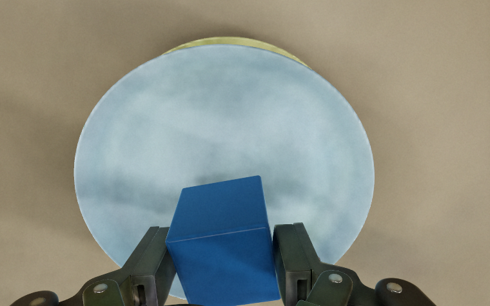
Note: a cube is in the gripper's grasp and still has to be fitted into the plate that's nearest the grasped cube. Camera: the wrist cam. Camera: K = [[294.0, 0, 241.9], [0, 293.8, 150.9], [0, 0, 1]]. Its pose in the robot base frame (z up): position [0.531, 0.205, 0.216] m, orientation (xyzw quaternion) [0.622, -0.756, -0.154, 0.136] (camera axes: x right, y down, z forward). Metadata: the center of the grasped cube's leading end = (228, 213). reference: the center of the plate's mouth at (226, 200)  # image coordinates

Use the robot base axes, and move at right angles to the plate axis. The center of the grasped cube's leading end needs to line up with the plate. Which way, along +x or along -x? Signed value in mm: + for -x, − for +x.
-9

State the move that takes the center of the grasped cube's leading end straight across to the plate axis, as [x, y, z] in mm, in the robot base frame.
[9.0, -0.3, 0.0]

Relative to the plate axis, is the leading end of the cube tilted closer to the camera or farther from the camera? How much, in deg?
0°

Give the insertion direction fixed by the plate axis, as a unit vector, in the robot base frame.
[0.00, 0.00, -1.00]

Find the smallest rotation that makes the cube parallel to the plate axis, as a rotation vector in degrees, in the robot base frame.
[0, 0, 0]

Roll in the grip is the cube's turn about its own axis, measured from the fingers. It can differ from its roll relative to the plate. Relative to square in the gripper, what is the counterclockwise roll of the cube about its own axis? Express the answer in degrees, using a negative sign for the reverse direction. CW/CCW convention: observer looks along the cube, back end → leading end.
8

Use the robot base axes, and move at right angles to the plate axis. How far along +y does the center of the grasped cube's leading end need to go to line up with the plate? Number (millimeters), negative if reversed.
0

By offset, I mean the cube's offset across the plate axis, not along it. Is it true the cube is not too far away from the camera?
No

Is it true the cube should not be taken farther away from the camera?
Yes
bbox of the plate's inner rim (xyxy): [77, 48, 370, 302]
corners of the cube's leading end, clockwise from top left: (181, 187), (260, 173), (271, 237), (200, 248)
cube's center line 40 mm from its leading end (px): (227, 260)
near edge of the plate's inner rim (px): (234, 48)
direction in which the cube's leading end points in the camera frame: [-0.02, -0.41, 0.91]
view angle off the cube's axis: 36°
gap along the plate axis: 1 mm
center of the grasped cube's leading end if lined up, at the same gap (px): (226, 201)
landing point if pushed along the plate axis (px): (228, 212)
